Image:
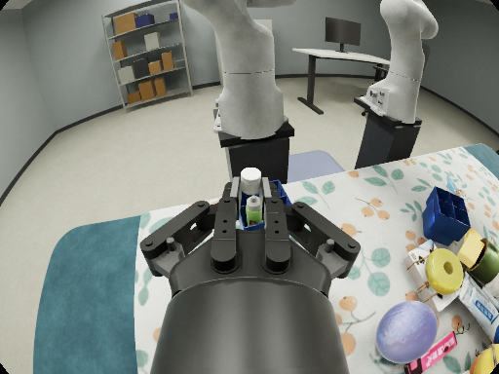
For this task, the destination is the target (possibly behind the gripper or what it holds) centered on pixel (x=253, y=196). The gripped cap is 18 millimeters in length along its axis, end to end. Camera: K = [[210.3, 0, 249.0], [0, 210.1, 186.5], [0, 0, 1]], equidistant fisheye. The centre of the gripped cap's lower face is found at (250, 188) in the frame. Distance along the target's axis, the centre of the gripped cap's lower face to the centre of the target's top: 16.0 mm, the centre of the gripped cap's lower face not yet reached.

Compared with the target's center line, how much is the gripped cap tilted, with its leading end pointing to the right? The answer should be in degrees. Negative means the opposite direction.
-4

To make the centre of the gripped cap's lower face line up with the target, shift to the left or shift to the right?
right

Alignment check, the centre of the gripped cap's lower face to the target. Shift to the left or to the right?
right

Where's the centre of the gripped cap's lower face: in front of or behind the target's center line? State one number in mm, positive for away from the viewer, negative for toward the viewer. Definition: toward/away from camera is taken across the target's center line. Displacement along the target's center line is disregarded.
-4.8

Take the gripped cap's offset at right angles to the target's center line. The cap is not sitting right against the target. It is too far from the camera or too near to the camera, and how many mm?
Too near to the camera, by 4.8 mm.

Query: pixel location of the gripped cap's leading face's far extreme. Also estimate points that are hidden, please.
(250, 181)

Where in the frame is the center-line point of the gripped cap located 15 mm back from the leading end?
(251, 176)

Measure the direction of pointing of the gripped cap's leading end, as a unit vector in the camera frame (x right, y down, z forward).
[-0.01, 0.73, 0.69]

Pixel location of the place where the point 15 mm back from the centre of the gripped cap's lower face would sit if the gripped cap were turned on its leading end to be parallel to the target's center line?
(249, 175)

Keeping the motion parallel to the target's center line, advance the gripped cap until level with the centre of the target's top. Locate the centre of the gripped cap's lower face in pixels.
(251, 200)

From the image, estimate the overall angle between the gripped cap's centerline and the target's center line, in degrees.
4°
